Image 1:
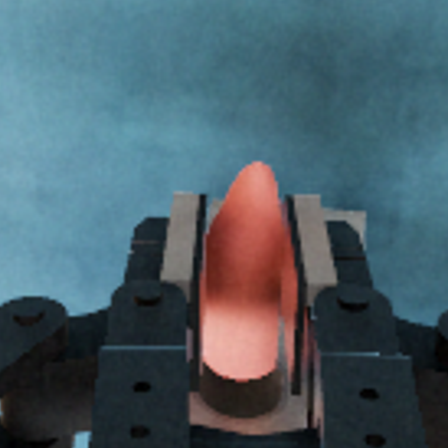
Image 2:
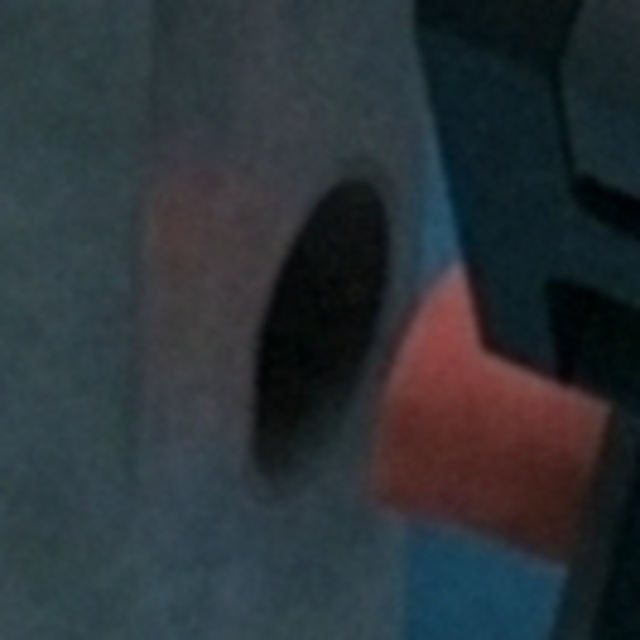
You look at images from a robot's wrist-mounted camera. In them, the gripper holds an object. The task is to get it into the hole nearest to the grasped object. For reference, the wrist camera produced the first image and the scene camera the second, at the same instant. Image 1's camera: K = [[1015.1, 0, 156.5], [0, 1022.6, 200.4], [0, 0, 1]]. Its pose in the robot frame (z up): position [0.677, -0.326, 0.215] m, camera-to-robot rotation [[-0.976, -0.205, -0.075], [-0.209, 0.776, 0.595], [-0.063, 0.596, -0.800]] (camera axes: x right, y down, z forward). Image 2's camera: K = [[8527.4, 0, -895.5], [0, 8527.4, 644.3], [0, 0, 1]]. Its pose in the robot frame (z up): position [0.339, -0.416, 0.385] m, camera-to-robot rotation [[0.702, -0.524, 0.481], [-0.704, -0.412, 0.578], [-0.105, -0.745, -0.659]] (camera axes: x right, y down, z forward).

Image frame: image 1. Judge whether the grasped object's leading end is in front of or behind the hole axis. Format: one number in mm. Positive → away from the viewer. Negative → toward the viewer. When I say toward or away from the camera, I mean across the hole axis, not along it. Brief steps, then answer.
Image 1: leading end at [240, 353], hole at [240, 384]
Image 2: leading end at [431, 385], hole at [320, 326]
Let g be the gap along the axis, d the offset away from image 1's camera, and s the offset to the right in image 1
s ≈ 0.0 mm
In image 1 it looks 6.3 mm out along the axis: 0.69 g + 0.73 d = 6.3
In image 2 it looks 7.1 mm out along the axis: 0.94 g + 0.22 d - 0.25 s = 7.1
Solving: g = 7.1 mm, d = 1.9 mm
Answer: 1.9
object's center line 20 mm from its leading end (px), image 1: [245, 276]
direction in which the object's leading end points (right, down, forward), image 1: [0.00, 0.83, 0.55]
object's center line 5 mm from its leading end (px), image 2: [510, 413]
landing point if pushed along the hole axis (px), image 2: [320, 354]
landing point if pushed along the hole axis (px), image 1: [240, 377]
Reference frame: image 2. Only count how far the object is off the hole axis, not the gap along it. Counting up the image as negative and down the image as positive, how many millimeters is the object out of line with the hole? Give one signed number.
+1.5 mm
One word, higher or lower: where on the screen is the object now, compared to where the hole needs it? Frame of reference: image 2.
lower
